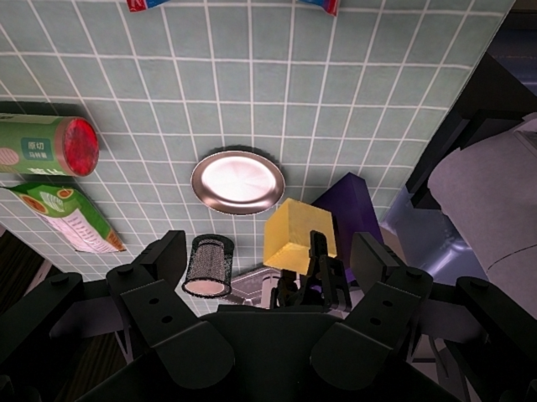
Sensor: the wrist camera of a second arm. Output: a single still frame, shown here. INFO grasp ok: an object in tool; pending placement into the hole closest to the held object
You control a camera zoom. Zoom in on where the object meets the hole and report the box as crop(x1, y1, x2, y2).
crop(250, 180, 360, 290)
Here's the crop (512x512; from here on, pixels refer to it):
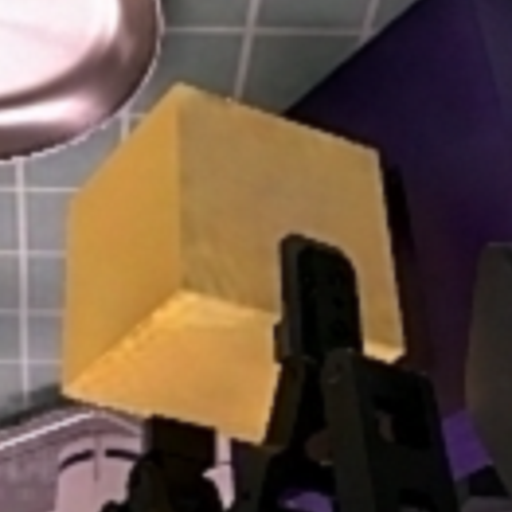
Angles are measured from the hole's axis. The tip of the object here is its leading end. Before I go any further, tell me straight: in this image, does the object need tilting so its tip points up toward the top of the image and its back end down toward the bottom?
No
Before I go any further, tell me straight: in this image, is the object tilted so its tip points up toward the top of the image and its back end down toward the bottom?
Yes
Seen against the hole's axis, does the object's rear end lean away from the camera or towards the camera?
Away
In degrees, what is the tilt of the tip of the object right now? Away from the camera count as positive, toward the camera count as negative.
-4°
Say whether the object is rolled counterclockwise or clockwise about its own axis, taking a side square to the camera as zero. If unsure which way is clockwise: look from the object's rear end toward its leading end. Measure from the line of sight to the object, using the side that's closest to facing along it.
Counterclockwise
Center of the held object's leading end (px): (318, 299)
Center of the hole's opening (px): (335, 310)
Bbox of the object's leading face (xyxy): [247, 149, 407, 445]
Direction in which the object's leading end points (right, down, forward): [0.88, 0.31, 0.35]
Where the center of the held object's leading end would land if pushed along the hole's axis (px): (342, 307)
